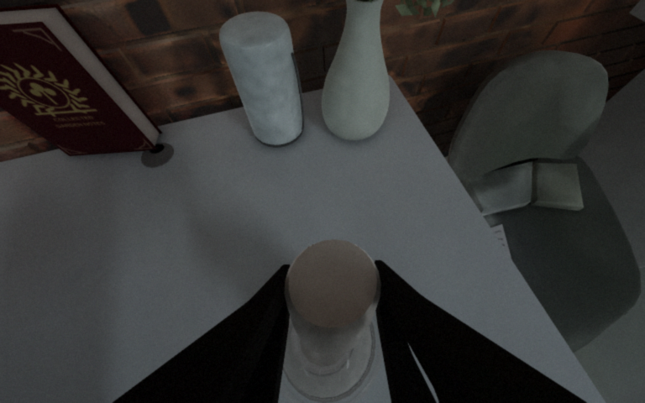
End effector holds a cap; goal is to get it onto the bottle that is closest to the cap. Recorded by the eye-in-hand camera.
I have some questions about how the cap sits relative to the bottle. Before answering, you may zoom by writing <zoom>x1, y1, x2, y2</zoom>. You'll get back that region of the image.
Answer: <zoom>190, 203, 390, 403</zoom>
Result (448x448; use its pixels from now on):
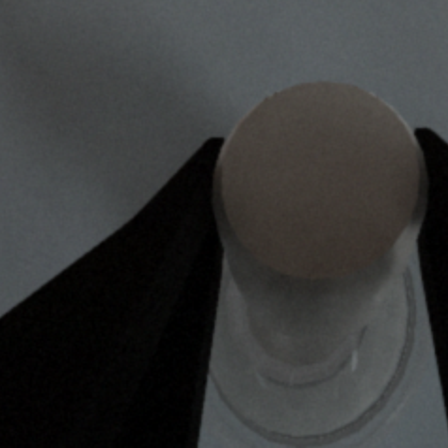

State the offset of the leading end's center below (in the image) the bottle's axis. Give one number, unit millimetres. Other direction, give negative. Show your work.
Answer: Leading end at [318, 233], bottle at [296, 300]
Gap along the axis ≈ 24.0 mm
Pushed straight on, it lands at [318, 246]
Its miss has a component of 54.3 px up in the image
Scale that way ≈ 4.76 px/mm
Offset = 54.3 / 4.76 = 11.4 mm
Answer: -11.4

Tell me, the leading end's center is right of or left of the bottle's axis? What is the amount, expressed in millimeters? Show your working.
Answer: Leading end at [318, 233], bottle at [296, 300]
Gap along the axis ≈ 24.0 mm
Pushed straight on, it lands at [318, 246]
Its miss has a component of 22.8 px right
Scale that way ≈ 4.3 px/mm
Offset = 22.8 / 4.3 = 5.3 mm
Answer: Right, 5.3 mm

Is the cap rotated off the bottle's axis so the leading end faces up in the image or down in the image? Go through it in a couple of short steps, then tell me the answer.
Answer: Leading end at [318, 233]
20 mm back along its center line: [319, 193]
If it were straight, that would be at [318, 219]
The difference has a component of 26.5 px up in the image
At about 6.11 px/mm, that's 26.5 / 6.11 = 4.3 mm
Its tail end leans asin(4.3 / 20) = 12° that way, so its leading end points down in the image
Answer: Down

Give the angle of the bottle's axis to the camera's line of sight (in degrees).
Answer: 2°

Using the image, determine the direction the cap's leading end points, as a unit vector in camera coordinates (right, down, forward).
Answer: [0.02, 0.66, 0.75]

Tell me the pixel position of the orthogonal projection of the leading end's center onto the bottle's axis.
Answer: [292, 298]
